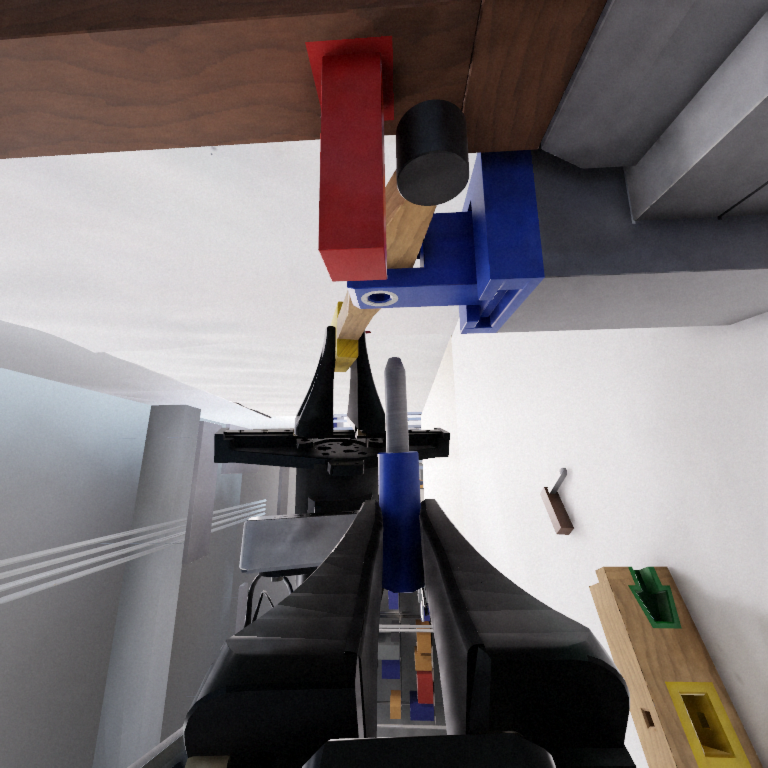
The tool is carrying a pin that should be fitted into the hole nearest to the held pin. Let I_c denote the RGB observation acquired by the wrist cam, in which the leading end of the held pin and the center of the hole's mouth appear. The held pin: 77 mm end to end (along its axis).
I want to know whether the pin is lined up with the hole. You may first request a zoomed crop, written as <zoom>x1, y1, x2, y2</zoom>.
<zoom>250, 210, 500, 460</zoom>
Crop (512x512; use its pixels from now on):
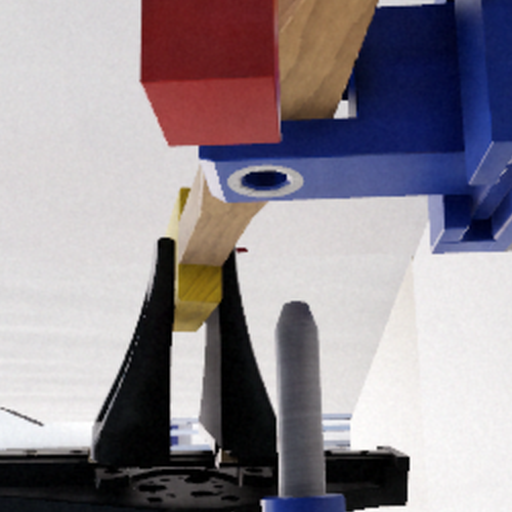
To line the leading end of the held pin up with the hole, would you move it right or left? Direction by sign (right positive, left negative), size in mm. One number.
-4.9
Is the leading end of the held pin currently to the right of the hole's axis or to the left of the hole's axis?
right
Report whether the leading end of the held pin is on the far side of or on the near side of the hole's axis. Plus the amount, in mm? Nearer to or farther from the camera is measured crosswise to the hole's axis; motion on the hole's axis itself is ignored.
6.4 mm to the near side
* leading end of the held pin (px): (295, 303)
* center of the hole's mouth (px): (265, 181)
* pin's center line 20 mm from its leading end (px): (299, 413)
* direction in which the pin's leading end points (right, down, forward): [-0.03, -0.98, 0.17]
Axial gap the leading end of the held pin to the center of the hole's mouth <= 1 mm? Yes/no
no
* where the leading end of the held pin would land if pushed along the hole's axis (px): (290, 166)
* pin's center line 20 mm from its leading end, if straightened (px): (299, 413)
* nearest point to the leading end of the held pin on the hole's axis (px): (269, 312)
